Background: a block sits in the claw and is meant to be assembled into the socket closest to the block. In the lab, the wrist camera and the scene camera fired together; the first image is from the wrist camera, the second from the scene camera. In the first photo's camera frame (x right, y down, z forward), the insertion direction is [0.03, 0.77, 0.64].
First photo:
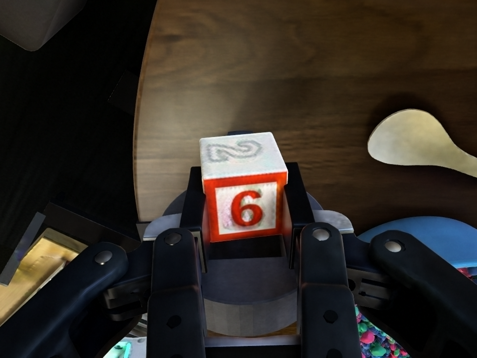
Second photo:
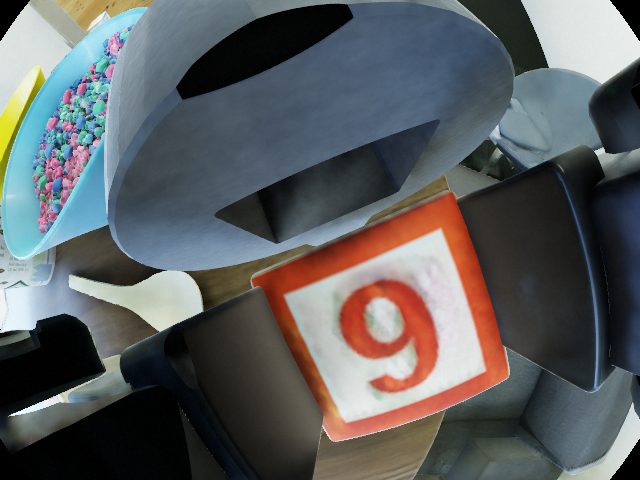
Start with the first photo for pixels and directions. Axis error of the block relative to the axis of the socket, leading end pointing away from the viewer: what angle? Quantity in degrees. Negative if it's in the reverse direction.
-5.7

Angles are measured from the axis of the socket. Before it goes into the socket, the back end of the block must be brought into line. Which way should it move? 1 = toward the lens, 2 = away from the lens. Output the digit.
1

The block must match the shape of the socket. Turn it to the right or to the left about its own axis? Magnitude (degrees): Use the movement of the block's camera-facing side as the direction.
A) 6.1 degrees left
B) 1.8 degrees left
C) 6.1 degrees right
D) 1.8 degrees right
A

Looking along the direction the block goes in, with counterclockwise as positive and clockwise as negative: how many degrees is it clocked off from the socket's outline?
6.1°

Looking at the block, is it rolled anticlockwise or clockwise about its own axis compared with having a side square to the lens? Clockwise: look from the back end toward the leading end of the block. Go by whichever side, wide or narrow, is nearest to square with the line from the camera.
Anticlockwise

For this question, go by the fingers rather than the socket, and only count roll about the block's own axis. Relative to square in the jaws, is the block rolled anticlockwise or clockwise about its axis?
Anticlockwise
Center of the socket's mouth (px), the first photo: (243, 226)
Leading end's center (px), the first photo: (242, 214)
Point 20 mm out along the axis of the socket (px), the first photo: (242, 191)
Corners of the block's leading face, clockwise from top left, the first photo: (205, 196), (271, 189), (286, 235), (209, 243)
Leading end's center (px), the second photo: (352, 234)
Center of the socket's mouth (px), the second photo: (335, 198)
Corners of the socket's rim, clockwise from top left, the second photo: (208, 214), (442, 117), (398, 192), (277, 244)
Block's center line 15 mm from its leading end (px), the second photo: (383, 310)
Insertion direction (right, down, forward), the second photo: [-0.38, -0.91, 0.16]
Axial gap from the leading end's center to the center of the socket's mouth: 7.5 mm
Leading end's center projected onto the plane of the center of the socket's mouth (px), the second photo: (335, 197)
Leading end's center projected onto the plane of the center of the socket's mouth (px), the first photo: (243, 226)
